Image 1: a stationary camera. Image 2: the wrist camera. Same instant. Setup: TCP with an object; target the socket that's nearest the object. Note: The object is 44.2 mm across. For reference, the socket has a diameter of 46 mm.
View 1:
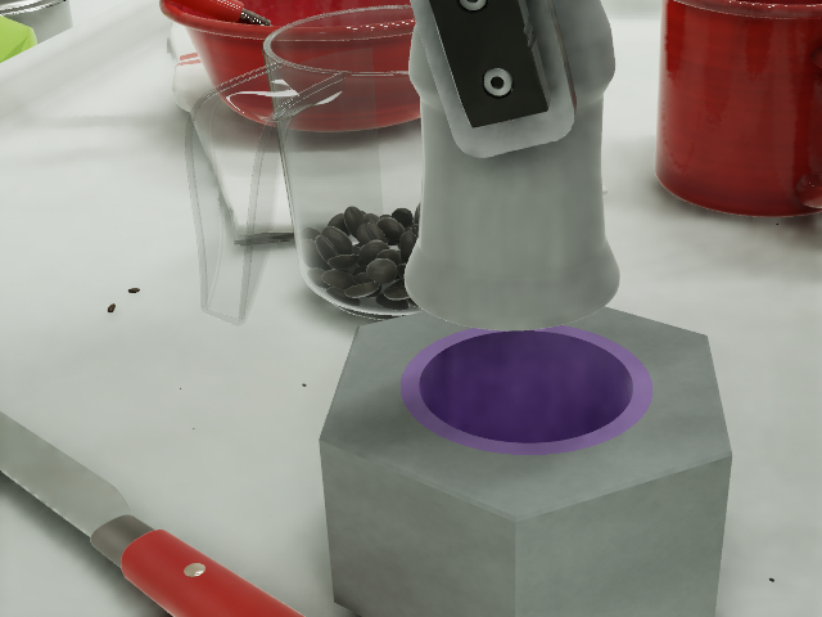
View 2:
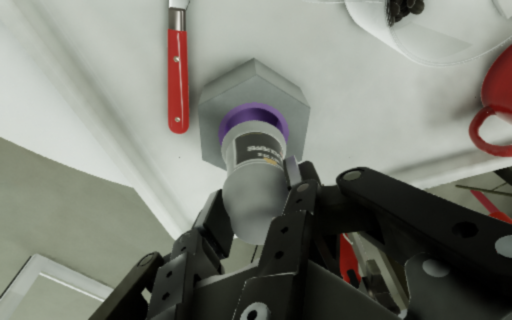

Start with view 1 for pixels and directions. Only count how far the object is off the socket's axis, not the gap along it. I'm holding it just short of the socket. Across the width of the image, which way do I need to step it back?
To the right.
